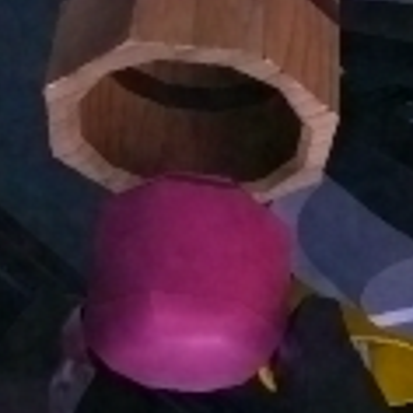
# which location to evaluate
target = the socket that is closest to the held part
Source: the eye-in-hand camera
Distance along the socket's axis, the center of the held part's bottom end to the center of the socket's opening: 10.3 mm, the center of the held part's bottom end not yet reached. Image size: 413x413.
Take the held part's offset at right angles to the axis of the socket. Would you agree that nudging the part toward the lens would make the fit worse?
No
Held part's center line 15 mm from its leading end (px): (185, 300)
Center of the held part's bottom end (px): (193, 206)
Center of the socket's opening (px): (187, 137)
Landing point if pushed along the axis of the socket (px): (199, 147)
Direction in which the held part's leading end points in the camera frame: [0.10, -0.90, 0.43]
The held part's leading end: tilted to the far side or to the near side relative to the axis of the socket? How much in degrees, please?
1° to the near side
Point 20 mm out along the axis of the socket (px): (175, 256)
